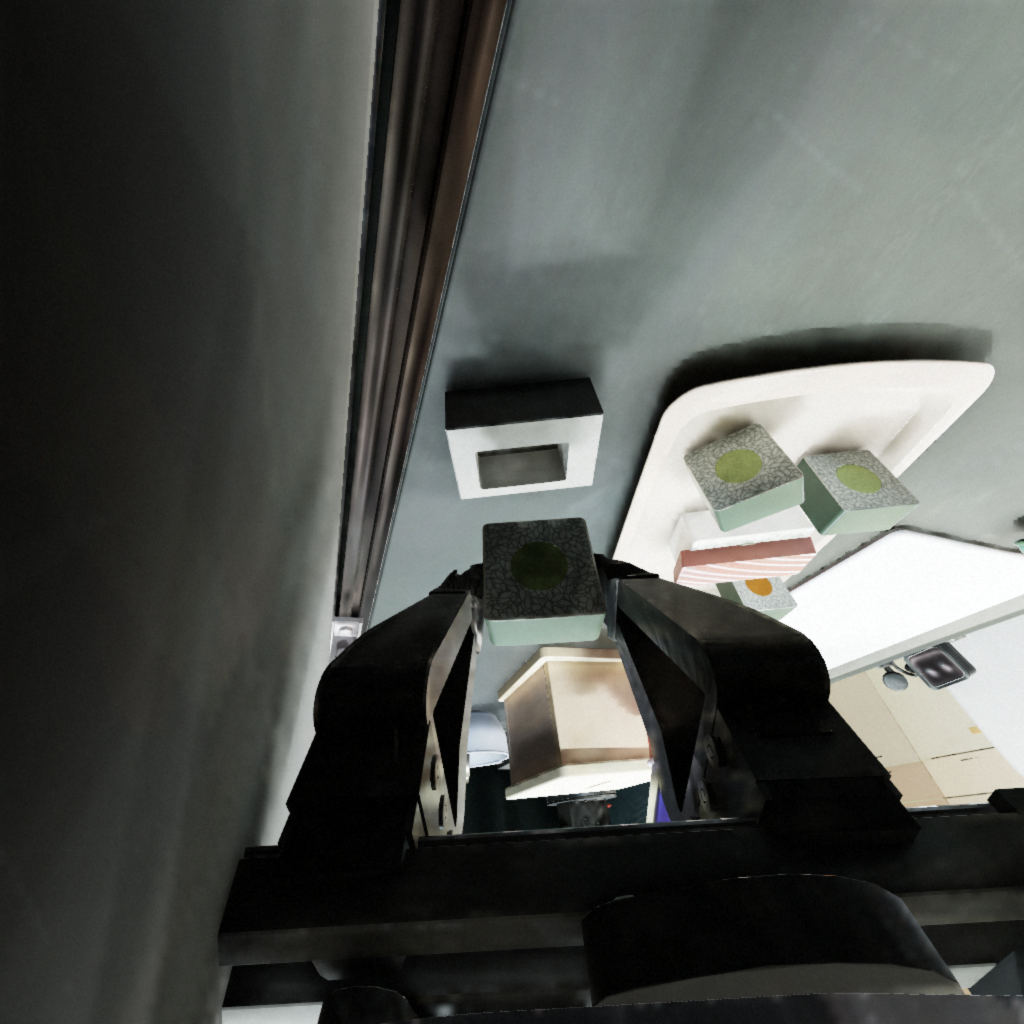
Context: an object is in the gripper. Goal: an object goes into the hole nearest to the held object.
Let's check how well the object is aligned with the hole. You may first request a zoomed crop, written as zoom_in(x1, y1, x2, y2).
zoom_in(420, 350, 760, 690)
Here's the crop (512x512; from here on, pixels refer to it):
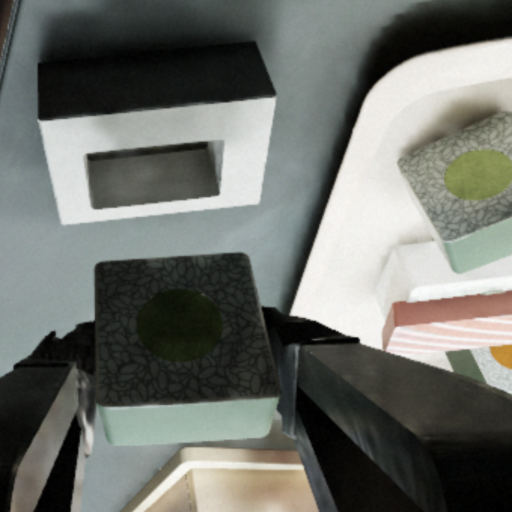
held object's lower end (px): [171, 279]
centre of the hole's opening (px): [154, 176]
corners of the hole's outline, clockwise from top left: [82, 153], [224, 138], [219, 196], [91, 210]
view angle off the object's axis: 55°
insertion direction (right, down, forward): [-0.10, -0.77, 0.63]
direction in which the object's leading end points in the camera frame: [-0.04, -0.79, 0.62]
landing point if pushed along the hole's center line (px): [154, 182]
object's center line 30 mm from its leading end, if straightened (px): [190, 390]

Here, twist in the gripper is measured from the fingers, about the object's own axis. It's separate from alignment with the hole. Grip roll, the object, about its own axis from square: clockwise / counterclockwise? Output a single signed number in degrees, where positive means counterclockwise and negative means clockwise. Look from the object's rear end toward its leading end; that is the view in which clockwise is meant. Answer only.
1

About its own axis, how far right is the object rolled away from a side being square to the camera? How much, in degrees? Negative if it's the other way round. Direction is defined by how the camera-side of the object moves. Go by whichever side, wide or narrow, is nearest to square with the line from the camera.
2

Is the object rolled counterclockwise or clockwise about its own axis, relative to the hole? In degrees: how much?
counterclockwise, 1°

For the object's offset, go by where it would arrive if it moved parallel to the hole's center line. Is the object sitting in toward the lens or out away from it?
out

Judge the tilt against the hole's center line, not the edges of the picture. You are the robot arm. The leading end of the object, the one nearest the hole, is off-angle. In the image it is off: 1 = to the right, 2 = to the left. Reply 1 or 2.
1

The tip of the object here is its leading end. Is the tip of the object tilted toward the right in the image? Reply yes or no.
yes
